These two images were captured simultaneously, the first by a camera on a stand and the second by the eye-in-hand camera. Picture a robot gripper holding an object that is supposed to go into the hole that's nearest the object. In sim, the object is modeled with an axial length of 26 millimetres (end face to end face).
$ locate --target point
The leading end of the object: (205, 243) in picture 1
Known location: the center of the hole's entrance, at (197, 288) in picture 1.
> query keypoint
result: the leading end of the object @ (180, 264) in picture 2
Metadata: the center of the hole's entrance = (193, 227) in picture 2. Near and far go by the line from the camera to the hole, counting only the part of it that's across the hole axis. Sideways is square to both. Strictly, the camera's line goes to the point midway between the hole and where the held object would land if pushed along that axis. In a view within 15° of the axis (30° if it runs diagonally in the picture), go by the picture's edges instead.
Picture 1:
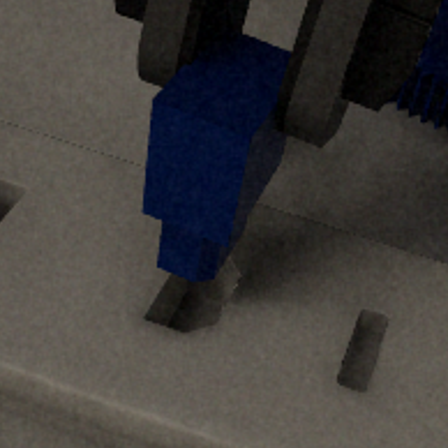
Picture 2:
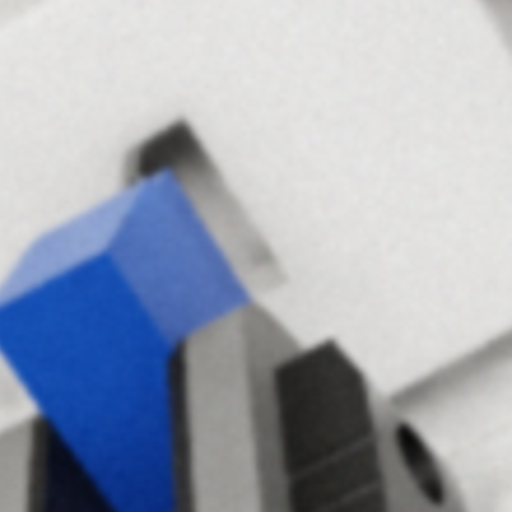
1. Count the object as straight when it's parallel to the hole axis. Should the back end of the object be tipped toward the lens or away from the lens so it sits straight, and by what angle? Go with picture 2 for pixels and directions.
Toward the lens, 4°
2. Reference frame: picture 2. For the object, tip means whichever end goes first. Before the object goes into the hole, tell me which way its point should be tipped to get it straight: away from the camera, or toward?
Away
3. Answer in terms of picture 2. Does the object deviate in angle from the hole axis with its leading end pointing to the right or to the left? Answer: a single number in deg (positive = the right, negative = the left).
0
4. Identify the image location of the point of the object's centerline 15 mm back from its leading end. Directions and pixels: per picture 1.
(220, 156)
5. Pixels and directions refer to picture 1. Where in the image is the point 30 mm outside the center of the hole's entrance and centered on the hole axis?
(212, 114)
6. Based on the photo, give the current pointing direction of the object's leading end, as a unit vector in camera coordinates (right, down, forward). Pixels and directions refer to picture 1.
[-0.20, 0.60, 0.78]
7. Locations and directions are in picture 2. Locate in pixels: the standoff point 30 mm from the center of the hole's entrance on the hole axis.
(138, 347)
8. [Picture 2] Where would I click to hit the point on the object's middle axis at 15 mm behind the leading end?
(146, 335)
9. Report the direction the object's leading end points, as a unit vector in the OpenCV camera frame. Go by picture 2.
[0.15, -0.27, 0.95]
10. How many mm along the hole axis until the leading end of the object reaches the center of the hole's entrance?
8.7 mm
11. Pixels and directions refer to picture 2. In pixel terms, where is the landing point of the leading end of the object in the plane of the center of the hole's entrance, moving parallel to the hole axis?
(194, 234)
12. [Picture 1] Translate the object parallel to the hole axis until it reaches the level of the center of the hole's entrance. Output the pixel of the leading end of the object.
(201, 286)
